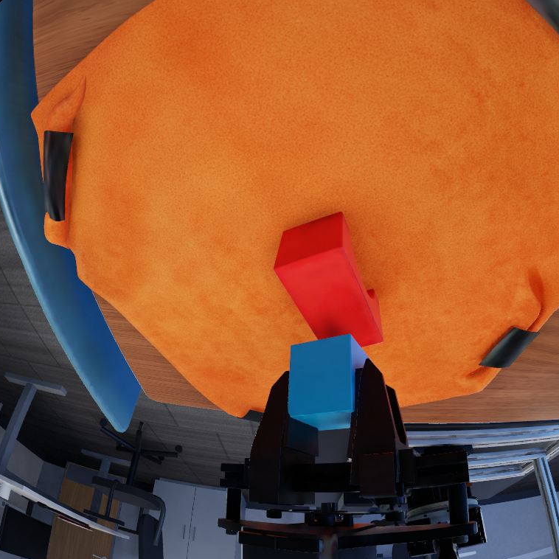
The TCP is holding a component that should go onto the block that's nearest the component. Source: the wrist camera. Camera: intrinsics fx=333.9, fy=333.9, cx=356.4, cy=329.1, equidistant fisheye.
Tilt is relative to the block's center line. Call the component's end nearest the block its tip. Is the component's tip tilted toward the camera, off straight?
Yes.
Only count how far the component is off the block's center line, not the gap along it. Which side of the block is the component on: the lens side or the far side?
the far side
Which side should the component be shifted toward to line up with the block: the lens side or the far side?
the lens side
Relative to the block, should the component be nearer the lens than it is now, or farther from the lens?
Nearer
